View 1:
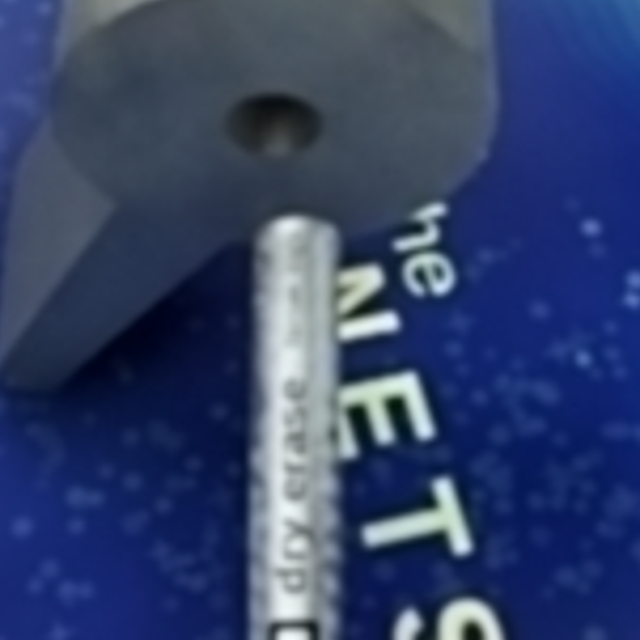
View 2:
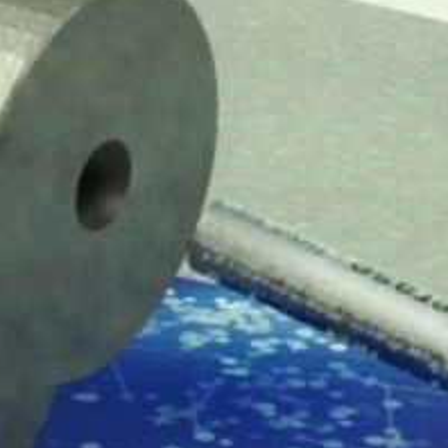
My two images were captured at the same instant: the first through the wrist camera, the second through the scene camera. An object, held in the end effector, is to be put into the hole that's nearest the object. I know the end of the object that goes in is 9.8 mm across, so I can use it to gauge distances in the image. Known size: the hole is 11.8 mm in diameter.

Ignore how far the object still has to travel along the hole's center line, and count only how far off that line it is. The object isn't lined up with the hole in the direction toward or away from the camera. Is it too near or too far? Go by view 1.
Too far
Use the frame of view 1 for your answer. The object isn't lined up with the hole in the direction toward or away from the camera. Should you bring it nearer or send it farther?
Nearer
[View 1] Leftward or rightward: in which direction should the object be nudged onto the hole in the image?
Leftward
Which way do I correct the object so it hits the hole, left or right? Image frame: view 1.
left
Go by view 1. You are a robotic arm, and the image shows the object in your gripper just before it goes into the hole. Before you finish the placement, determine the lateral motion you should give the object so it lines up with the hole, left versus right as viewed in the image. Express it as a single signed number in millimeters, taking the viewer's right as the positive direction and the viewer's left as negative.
-3.1 mm
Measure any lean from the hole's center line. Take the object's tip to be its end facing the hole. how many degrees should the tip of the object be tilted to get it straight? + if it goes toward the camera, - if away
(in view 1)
-8°
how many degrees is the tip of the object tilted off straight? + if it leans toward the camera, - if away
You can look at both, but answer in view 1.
+8°
